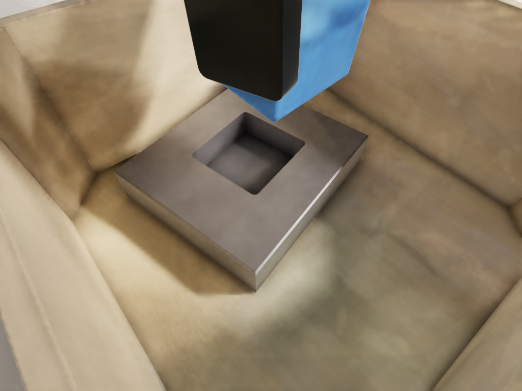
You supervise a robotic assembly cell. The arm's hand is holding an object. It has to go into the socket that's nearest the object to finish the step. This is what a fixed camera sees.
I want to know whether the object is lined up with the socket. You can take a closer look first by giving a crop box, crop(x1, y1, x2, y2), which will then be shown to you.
crop(170, 10, 410, 250)
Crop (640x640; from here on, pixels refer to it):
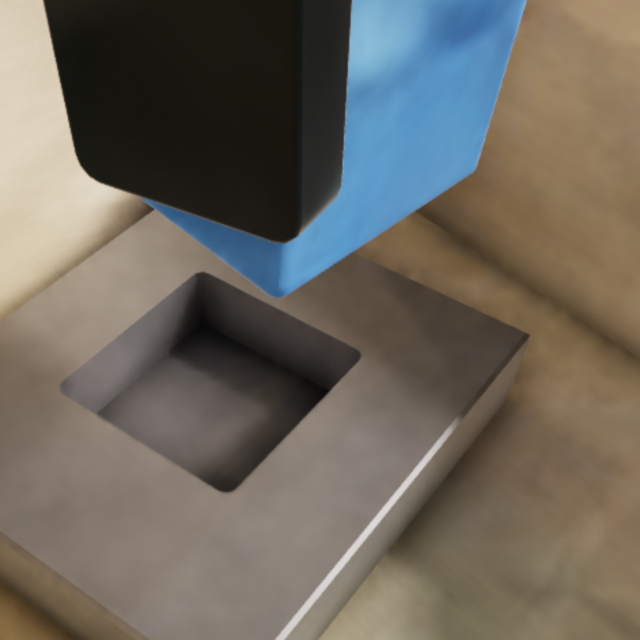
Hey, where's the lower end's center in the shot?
(283, 169)
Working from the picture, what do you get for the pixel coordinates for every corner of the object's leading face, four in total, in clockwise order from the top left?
(84, 163), (288, 61), (479, 175), (276, 310)
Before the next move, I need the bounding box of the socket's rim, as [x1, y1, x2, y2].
[53, 269, 365, 496]
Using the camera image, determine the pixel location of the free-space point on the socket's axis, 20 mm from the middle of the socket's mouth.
(209, 245)
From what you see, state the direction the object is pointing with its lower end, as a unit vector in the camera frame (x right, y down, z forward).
[-0.03, 0.55, 0.83]
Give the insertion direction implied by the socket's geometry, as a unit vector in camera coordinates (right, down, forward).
[-0.01, 0.59, 0.80]
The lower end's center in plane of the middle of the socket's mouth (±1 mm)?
No
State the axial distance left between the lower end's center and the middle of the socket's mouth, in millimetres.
31 mm
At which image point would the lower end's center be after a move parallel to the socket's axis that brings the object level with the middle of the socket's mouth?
(271, 379)
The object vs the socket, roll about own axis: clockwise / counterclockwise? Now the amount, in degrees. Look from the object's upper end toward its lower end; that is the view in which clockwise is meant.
Clockwise, 9°
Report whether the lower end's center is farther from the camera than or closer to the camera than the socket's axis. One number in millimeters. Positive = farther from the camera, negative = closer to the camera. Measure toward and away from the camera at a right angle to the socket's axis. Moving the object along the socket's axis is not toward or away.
-2
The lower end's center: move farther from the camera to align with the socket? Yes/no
Yes
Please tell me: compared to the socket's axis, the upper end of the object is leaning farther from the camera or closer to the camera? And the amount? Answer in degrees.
Closer, 3°
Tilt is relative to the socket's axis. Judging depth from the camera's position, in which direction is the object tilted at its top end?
Toward the camera's position
